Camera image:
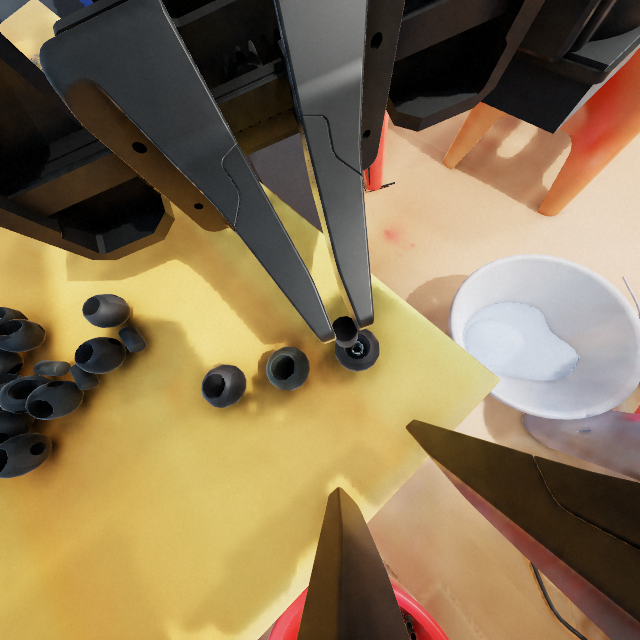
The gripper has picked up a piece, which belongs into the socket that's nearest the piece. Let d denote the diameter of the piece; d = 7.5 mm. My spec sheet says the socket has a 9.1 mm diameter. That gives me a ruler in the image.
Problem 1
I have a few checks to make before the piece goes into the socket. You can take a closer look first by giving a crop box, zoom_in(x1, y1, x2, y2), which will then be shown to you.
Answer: zoom_in(290, 290, 390, 390)
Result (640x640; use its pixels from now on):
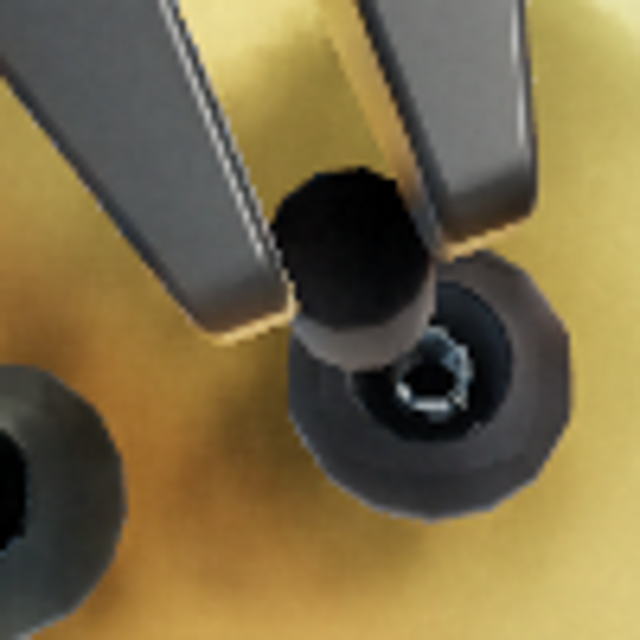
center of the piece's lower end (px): (359, 299)
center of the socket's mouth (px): (427, 360)
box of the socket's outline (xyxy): [348, 283, 507, 438]
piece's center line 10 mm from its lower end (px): (351, 259)
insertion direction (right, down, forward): [0.16, 0.25, 0.96]
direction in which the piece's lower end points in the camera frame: [0.15, 0.26, 0.95]
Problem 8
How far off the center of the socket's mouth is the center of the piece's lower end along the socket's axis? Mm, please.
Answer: Hard to tell from nearly end-on: roughly 1 to 12 mm. A side view would settle it.
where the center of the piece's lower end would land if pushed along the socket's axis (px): (365, 323)
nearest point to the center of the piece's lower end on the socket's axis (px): (427, 339)
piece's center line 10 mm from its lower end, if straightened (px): (349, 262)
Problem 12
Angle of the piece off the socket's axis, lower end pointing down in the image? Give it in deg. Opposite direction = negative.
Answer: 1
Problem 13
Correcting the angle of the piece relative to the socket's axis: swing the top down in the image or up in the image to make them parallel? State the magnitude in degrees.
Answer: down, 1°
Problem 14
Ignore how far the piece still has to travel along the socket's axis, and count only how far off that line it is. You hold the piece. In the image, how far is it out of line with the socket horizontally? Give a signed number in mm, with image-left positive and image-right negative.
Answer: +3.5 mm
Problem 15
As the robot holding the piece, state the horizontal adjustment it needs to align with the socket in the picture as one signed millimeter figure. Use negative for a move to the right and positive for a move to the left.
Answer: -3.5 mm
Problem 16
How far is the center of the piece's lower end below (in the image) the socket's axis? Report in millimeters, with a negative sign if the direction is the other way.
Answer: -2.2
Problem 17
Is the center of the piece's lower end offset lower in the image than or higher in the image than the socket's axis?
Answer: higher
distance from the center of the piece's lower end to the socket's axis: 4.1 mm
